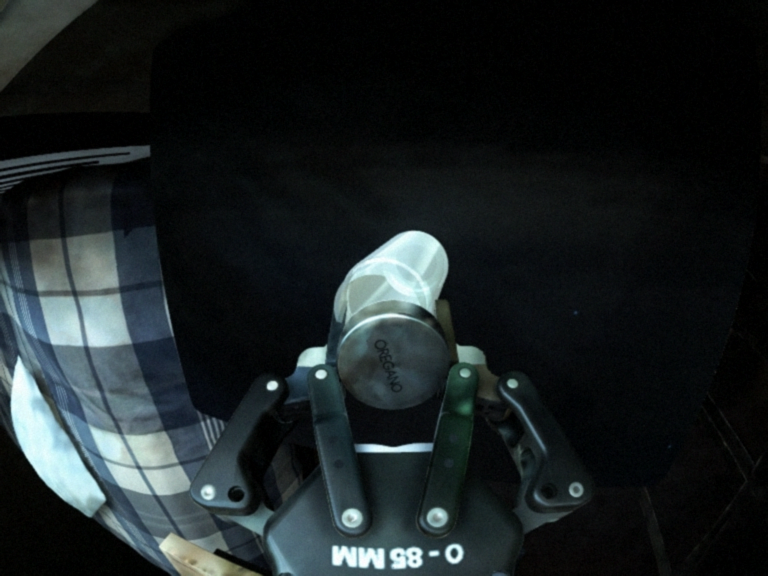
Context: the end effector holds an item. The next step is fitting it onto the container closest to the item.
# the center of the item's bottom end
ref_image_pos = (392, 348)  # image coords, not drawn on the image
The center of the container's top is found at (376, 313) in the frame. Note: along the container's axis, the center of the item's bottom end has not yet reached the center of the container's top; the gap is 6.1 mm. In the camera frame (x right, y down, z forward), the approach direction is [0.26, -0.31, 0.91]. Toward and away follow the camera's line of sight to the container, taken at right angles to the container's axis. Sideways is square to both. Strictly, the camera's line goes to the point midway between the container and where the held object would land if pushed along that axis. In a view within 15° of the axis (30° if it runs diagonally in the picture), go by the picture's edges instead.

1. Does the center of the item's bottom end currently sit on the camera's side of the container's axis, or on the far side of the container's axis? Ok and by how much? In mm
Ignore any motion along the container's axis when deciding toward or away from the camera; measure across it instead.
Far side, 6.3 mm
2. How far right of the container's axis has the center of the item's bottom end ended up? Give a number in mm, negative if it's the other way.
+13.2
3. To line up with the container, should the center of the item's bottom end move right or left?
Left
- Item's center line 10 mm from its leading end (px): (393, 361)
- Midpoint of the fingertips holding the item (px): (391, 311)
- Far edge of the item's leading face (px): (368, 386)
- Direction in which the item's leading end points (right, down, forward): [0.00, -0.37, 0.93]
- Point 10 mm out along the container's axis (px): (369, 323)
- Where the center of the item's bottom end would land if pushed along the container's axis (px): (396, 341)
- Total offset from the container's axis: 14.7 mm
